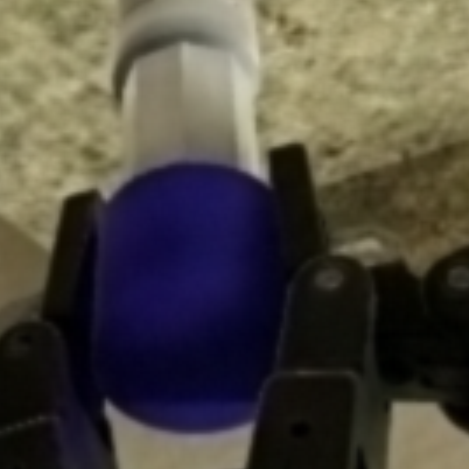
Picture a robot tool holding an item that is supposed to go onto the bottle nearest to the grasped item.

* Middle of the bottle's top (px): (189, 200)
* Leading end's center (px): (193, 234)
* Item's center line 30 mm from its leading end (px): (198, 363)
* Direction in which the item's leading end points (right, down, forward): [-0.02, -0.68, 0.73]
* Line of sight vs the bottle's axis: 56.6°
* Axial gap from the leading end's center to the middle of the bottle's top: 17 mm
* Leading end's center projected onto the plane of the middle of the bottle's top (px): (190, 159)
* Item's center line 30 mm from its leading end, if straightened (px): (199, 382)
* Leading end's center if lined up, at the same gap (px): (192, 272)

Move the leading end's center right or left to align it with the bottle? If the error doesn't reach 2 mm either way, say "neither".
neither

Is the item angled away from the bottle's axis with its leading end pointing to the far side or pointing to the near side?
Far side

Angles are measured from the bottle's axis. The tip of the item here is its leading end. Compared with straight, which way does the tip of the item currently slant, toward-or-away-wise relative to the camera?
Away from the camera

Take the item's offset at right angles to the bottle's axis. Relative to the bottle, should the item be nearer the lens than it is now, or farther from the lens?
Farther

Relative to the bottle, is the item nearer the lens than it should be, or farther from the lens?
Nearer
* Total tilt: 13.1°
